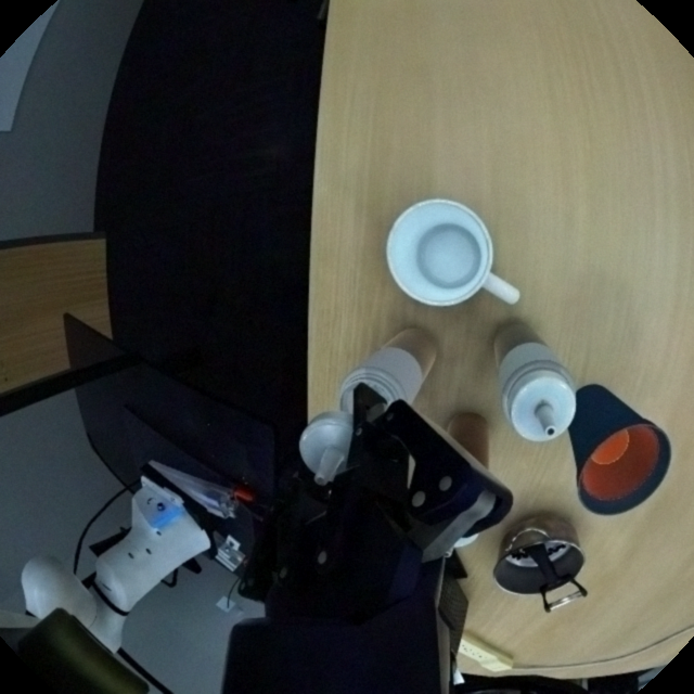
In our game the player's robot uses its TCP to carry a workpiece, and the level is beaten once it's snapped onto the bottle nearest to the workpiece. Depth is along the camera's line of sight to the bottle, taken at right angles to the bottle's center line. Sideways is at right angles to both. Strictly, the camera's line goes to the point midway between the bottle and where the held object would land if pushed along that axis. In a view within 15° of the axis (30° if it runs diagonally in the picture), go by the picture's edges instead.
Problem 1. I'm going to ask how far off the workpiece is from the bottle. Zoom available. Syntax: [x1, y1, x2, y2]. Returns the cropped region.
[270, 350, 420, 500]
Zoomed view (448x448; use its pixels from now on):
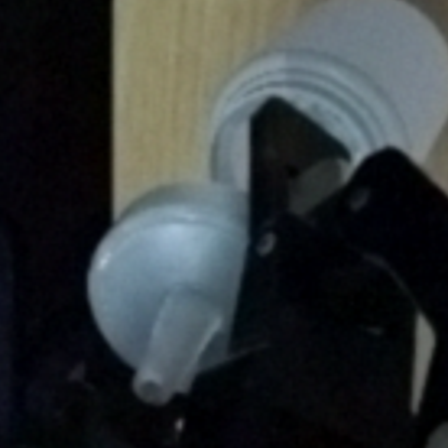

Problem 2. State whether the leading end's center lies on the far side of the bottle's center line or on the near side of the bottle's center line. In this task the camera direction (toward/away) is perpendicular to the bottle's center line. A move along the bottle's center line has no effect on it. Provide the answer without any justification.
far side

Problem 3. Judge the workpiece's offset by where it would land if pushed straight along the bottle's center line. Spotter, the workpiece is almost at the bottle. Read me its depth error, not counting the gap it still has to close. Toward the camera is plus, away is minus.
-3.5 mm

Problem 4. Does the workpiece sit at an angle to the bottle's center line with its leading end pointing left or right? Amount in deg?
left, 7°

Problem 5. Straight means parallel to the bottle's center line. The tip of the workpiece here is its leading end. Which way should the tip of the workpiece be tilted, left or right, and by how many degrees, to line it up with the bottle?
Right, 7 degrees

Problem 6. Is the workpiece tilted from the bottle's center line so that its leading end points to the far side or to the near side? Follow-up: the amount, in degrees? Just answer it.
far side, 6°

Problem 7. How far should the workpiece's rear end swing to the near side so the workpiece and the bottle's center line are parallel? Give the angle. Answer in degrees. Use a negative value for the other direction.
-6
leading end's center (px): [210, 279]
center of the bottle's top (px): [282, 180]
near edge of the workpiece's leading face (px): [272, 204]
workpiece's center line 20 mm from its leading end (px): [177, 340]
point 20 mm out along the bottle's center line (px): [244, 223]
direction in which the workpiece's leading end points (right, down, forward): [0.25, -0.24, 0.94]
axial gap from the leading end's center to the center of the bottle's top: 35.1 mm
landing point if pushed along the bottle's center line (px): [280, 196]
